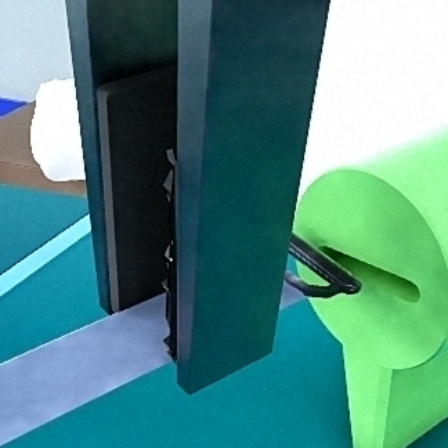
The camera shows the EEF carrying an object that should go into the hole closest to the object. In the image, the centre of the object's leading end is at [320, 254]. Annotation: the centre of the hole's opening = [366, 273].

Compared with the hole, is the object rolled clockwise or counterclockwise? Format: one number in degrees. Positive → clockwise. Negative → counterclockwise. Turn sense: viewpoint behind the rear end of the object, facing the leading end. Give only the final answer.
13

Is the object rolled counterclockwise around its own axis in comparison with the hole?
no

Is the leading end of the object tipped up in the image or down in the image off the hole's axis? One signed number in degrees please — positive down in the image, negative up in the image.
0

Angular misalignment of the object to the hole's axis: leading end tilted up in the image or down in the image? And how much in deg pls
0°

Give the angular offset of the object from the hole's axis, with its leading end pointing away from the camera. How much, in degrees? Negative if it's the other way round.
-1

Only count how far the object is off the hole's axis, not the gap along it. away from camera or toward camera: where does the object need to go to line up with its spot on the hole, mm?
toward camera, 7 mm

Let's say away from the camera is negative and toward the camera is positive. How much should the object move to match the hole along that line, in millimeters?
+7 mm
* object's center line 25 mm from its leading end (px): [231, 299]
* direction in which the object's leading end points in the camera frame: [0.74, -0.43, 0.51]
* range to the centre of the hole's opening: 18.1 cm
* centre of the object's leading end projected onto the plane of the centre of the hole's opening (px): [329, 249]
